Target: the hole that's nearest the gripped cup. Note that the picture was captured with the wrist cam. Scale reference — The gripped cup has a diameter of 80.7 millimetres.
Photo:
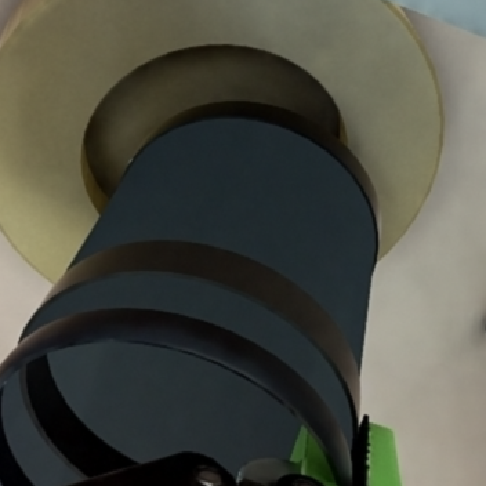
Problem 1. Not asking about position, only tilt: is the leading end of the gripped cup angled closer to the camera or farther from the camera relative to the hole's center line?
farther

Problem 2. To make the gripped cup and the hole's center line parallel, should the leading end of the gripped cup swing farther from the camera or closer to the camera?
closer

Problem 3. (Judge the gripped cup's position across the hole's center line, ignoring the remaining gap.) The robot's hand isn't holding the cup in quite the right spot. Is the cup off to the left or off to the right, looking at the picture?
It's off to the right.

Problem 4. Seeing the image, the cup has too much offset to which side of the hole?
The right

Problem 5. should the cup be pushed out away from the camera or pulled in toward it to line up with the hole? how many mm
pulled in toward the camera, 12.5 mm

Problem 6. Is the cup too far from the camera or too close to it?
Too far from the camera, by 12.5 mm.

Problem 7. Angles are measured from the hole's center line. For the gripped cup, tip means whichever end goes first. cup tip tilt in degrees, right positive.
17

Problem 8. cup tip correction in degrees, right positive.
-17

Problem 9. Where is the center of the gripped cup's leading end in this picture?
x=250, y=216

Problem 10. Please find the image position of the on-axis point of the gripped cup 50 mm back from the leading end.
x=211, y=325

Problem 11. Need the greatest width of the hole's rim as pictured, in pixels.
268 px

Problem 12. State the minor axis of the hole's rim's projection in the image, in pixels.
218 px

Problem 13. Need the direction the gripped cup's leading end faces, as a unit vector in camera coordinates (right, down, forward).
[0.18, -0.47, 0.86]

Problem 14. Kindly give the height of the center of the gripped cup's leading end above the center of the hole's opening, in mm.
12.6 mm

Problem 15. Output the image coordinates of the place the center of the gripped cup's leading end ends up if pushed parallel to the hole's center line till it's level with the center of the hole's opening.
x=246, y=191

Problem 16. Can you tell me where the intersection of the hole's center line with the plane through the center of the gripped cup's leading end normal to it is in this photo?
x=219, y=188
